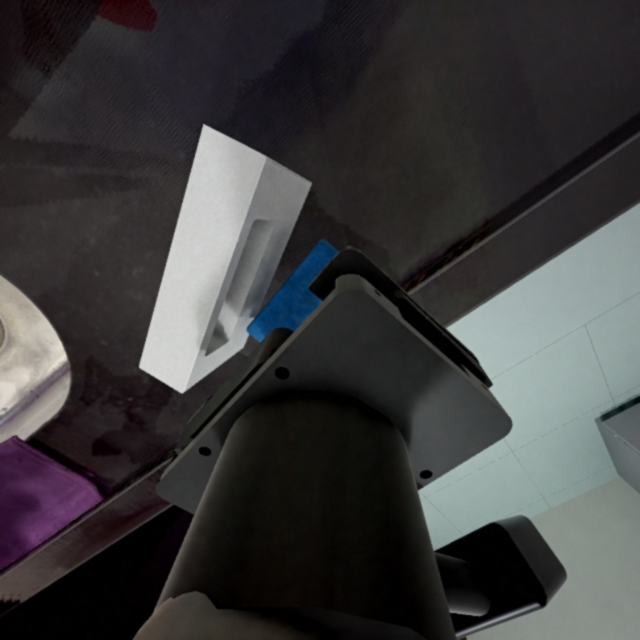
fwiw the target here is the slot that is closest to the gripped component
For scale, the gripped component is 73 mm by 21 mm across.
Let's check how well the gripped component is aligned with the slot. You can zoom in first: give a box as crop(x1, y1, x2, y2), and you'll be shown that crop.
crop(140, 120, 440, 420)
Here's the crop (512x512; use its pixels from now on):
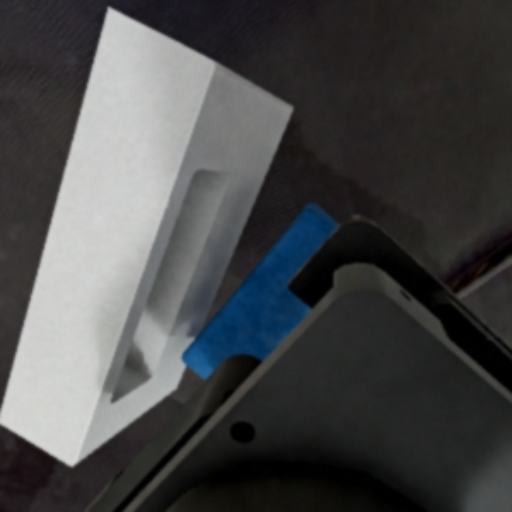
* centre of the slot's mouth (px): [169, 290]
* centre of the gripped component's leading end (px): [243, 281]
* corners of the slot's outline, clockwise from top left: [194, 168], [232, 172], [152, 378], [108, 406]
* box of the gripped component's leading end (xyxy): [177, 199, 311, 359]
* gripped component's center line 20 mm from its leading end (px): [285, 316]
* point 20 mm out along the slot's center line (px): [225, 322]
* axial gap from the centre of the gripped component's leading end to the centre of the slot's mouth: 11.8 mm
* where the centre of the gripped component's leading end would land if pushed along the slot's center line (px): [215, 265]
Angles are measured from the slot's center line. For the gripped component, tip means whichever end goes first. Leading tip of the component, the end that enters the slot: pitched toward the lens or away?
Toward the lens
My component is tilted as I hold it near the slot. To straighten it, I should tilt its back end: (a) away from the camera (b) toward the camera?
b
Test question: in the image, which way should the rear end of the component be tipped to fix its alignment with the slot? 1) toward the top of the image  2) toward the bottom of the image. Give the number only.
1
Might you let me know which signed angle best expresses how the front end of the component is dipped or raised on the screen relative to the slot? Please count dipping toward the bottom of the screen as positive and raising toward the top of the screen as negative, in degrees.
-11°
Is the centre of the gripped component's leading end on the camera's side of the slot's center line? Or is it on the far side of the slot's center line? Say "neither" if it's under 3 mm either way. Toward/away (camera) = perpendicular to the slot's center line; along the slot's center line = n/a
far side
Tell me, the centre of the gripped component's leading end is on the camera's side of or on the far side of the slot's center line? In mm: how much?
far side, 27.0 mm
